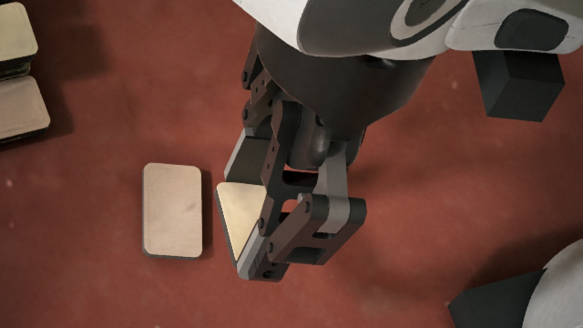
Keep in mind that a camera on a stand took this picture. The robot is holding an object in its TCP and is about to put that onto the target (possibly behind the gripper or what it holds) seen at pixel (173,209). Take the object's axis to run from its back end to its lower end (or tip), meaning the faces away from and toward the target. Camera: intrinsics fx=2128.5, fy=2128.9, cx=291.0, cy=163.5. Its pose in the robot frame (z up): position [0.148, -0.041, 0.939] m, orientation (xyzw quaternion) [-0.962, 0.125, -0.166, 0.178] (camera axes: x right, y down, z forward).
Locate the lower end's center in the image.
(250, 229)
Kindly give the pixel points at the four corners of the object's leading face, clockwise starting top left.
(212, 188), (267, 189), (290, 271), (233, 270)
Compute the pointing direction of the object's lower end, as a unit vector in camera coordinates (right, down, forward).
[-0.34, 0.61, 0.72]
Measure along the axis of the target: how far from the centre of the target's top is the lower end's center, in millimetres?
33.5 mm
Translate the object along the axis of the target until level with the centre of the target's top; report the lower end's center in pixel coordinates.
(233, 253)
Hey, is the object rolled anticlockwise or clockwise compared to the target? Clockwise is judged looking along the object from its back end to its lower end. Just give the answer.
Anticlockwise
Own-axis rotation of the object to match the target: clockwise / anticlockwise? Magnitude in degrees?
7° clockwise
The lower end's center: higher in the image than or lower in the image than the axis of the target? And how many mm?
19.9 mm lower
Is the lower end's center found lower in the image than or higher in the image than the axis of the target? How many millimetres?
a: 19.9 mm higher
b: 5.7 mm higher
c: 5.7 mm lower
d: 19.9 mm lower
d
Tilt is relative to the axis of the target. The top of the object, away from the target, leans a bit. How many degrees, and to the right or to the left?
5° to the right
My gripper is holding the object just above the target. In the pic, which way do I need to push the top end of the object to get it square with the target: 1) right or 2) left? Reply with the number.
2
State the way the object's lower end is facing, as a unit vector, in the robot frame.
[-0.16, -0.23, -0.96]
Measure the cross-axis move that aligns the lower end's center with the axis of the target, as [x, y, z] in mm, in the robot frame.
[-22.5, 28.3, 0.0]
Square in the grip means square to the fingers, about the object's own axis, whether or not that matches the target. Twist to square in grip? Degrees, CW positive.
+6°
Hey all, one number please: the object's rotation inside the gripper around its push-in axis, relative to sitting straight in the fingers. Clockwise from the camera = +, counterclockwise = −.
-6°
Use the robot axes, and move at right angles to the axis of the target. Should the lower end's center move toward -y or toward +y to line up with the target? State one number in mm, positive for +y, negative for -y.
28.3
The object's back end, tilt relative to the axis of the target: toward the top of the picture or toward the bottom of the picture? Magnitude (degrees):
16° up
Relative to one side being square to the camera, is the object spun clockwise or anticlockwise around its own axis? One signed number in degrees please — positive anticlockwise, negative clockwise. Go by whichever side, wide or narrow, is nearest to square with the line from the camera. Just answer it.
36
